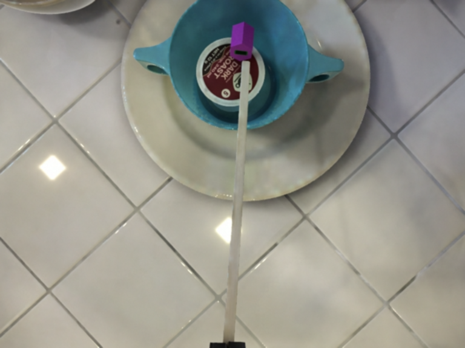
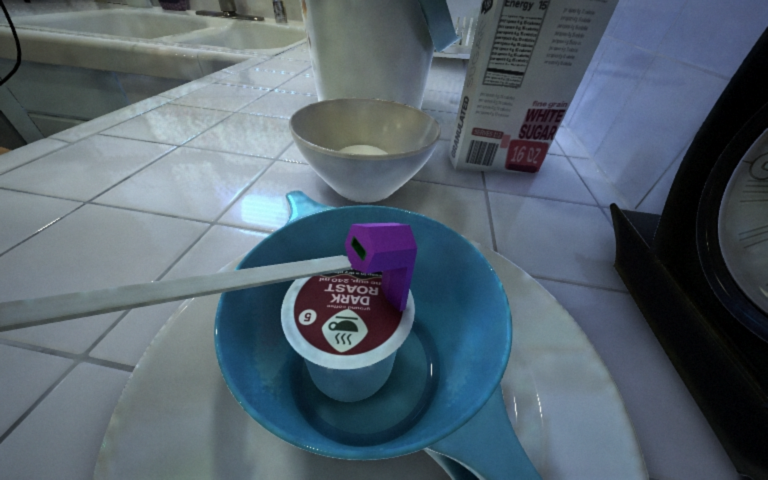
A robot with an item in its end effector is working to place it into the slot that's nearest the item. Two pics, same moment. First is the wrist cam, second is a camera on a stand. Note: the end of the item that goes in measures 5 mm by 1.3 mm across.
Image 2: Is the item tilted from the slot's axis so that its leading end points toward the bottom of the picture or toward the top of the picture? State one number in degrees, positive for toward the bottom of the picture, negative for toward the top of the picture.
-1

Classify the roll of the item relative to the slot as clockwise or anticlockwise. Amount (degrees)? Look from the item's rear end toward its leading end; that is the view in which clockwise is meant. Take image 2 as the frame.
0 degrees

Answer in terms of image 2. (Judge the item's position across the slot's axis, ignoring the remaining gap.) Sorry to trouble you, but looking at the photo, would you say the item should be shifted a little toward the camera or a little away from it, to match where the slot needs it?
away

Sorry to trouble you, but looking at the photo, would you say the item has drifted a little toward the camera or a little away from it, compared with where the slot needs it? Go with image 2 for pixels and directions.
toward

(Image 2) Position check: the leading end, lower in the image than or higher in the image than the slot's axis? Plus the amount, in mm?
lower, 3 mm
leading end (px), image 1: (246, 61)
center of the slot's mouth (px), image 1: (241, 52)
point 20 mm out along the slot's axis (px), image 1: (238, 80)
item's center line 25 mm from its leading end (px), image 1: (243, 97)
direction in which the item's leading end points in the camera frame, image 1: [0.07, -0.95, 0.32]
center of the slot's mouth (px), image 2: (358, 248)
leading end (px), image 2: (347, 262)
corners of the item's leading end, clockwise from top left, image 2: (344, 254), (352, 266), (351, 269), (343, 258)
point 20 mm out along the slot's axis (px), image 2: (289, 254)
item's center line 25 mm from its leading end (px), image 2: (249, 277)
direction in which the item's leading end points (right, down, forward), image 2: [0.77, -0.08, 0.63]
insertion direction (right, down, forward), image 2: [0.77, -0.06, 0.63]
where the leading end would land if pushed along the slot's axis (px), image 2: (362, 260)
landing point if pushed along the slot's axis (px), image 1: (246, 55)
